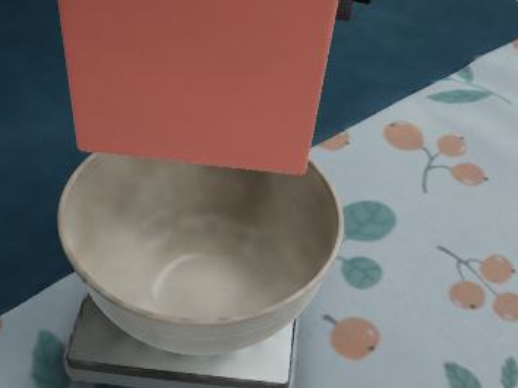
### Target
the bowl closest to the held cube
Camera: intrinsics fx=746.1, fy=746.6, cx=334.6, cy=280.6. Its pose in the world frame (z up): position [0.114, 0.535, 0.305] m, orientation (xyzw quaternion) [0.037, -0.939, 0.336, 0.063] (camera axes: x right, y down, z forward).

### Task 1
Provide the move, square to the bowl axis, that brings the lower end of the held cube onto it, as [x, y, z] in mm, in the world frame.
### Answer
[2.6, -5.4, 0.0]
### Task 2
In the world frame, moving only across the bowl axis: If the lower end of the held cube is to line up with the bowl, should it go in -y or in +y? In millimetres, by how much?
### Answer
5.4 mm -y
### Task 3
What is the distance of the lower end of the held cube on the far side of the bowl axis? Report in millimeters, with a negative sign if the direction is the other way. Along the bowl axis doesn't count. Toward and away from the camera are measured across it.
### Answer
-5.7
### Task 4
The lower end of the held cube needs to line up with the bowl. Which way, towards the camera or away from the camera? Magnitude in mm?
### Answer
5.7 mm away
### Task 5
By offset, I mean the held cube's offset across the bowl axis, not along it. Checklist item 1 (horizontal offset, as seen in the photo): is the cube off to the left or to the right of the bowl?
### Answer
Right
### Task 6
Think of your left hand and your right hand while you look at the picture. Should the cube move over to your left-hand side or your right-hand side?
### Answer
It should move over to the left-hand side.
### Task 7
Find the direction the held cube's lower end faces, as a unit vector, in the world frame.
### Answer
[0.03, -0.02, -1.00]
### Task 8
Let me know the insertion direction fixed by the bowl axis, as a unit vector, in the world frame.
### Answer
[0.00, 0.00, -1.00]
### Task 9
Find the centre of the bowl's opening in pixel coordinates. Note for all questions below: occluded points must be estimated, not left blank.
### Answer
(205, 209)
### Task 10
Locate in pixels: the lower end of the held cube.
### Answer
(212, 92)
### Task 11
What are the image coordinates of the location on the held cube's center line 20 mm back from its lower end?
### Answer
(214, 43)
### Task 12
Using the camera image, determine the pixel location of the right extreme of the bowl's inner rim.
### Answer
(338, 213)
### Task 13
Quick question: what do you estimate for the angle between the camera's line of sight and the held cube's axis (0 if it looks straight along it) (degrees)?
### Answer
51
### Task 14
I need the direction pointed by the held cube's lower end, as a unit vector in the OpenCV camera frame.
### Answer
[-0.17, 0.61, 0.78]
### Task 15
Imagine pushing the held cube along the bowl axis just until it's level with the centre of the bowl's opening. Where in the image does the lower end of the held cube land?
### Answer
(209, 219)
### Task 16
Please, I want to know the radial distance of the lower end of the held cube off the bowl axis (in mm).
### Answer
6.0
